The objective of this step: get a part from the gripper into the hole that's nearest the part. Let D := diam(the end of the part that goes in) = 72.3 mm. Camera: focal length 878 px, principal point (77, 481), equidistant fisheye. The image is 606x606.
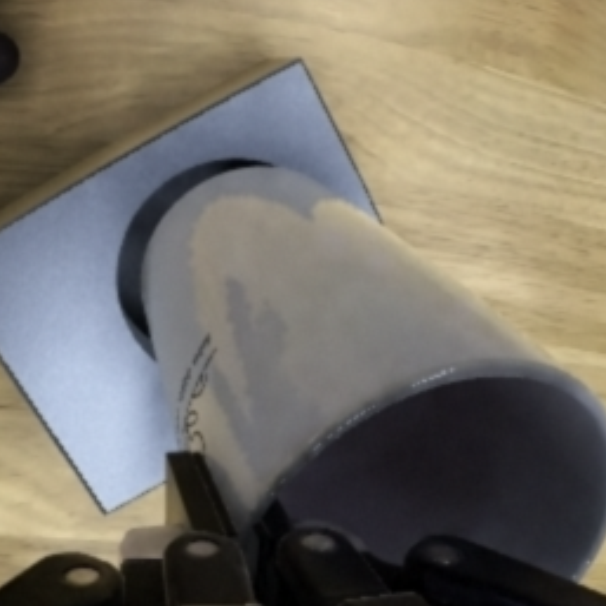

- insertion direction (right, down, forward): [-0.04, -0.45, 0.89]
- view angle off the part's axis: 30°

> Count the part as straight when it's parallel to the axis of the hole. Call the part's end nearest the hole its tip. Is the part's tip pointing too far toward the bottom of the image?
No
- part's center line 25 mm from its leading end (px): (277, 309)
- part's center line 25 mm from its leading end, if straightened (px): (272, 294)
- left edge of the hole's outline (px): (116, 275)

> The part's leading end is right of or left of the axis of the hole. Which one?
right

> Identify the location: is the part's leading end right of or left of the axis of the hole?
right
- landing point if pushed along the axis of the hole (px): (246, 267)

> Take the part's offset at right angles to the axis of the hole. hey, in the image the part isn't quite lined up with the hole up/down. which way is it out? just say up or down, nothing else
up

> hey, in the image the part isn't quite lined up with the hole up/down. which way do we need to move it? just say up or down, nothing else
down
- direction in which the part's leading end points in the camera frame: [-0.12, -0.60, 0.79]

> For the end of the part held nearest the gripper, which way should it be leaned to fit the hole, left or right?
left

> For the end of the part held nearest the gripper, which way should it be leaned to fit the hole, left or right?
left
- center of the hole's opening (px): (234, 276)
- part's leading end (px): (251, 272)
